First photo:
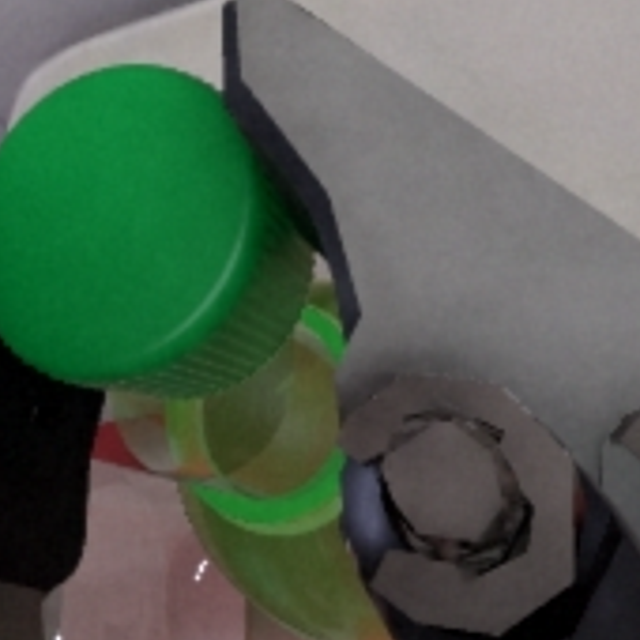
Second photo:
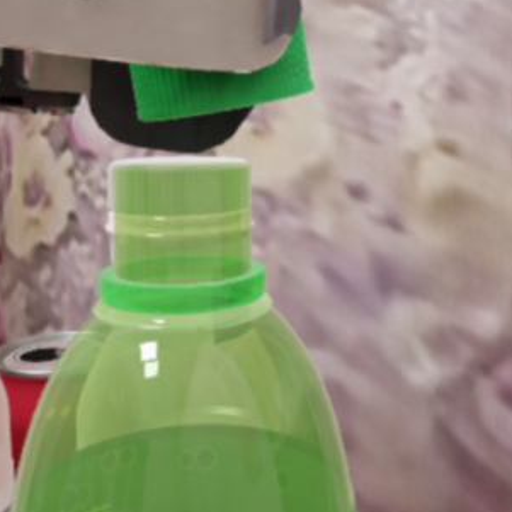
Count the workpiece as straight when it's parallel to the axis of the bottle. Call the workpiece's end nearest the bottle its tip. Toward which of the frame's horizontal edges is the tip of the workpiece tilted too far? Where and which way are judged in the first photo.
Toward the top edge
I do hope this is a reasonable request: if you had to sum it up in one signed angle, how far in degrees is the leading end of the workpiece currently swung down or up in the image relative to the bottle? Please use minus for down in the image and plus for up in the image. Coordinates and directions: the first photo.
+9°
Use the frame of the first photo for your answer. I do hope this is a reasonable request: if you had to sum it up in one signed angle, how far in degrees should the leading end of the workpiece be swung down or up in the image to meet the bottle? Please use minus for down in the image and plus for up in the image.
-9°
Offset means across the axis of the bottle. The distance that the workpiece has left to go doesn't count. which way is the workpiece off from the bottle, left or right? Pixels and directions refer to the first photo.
right
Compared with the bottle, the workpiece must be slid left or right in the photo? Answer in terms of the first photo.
Left
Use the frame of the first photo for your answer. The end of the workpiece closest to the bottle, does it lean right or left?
It leans left.
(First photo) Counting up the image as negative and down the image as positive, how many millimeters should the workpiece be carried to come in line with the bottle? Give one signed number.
+9.7 mm
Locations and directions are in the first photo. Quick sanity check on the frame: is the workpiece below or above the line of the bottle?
Above
